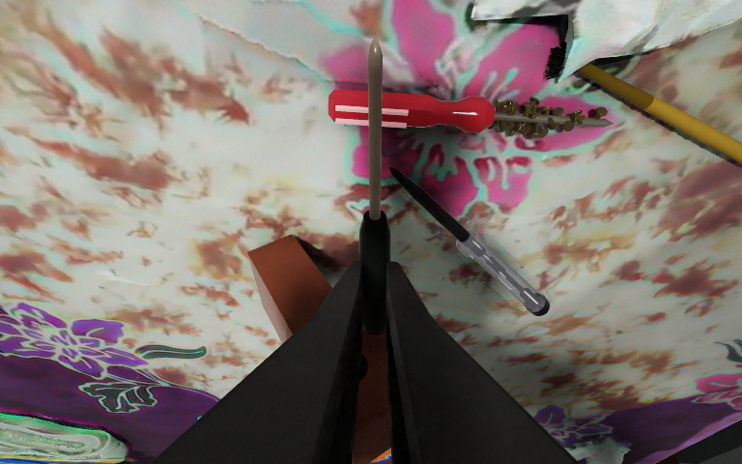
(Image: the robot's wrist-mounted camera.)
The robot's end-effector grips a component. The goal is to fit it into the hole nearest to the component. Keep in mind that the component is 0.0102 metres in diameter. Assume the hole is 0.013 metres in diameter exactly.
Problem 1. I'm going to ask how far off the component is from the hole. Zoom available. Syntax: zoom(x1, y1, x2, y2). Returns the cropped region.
zoom(280, 250, 470, 440)
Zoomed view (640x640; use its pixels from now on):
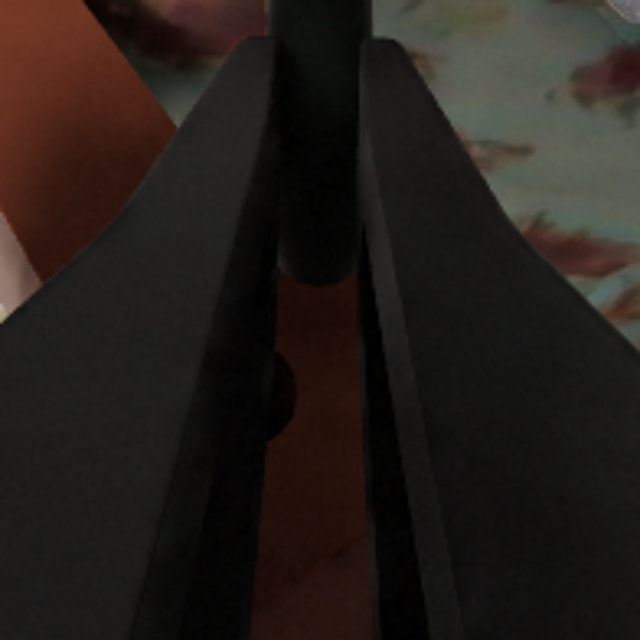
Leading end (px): (319, 256)
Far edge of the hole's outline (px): (240, 339)
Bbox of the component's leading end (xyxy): [276, 220, 363, 294]
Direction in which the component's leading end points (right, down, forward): [0.01, 0.73, 0.68]
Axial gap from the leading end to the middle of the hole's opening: 25.2 mm
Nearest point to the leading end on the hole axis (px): (234, 269)
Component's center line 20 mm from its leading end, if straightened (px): (323, 132)
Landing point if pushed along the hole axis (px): (315, 380)
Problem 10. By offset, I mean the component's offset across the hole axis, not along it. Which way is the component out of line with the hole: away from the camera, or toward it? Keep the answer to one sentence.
It is out of line away from the camera.
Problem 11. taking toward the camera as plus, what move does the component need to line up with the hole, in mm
+1.4 mm
